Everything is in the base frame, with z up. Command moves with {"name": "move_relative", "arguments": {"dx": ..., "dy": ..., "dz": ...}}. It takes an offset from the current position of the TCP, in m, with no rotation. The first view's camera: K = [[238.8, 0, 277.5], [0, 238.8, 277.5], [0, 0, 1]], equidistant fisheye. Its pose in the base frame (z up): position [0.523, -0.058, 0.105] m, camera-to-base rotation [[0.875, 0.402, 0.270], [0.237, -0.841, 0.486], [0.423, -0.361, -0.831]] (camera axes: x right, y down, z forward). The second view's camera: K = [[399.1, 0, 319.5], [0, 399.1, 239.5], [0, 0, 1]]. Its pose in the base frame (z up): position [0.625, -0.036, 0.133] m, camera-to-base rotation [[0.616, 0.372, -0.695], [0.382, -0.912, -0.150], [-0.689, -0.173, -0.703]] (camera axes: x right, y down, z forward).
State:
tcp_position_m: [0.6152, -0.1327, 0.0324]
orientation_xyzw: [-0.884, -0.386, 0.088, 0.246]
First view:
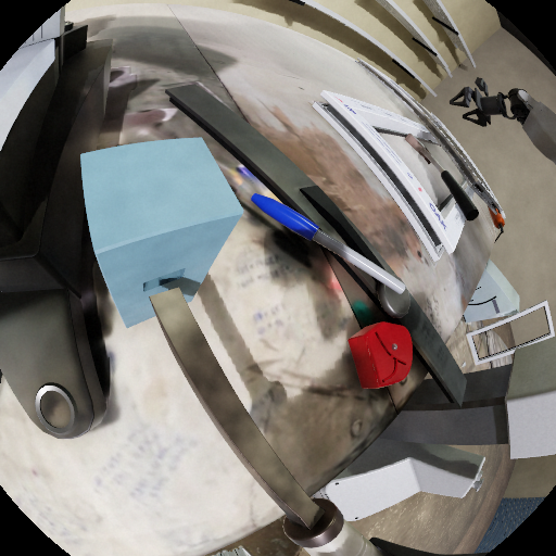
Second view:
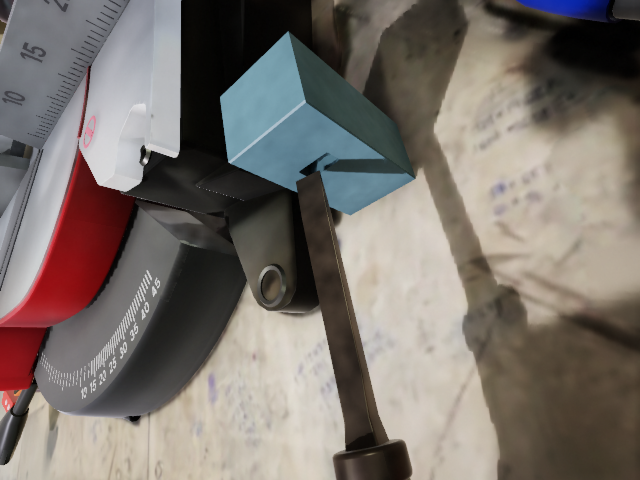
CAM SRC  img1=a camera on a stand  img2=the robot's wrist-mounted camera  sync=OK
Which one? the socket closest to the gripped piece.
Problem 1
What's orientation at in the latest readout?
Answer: [-0.884, -0.386, 0.088, 0.246]

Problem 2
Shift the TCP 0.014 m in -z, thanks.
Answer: {"name": "move_relative", "arguments": {"dx": 0.0000, "dy": 0.0000, "dz": -0.0140}}

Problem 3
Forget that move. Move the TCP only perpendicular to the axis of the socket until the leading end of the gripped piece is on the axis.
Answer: {"name": "move_relative", "arguments": {"dx": 0.0014, "dy": 0.0015, "dz": -0.0055}}
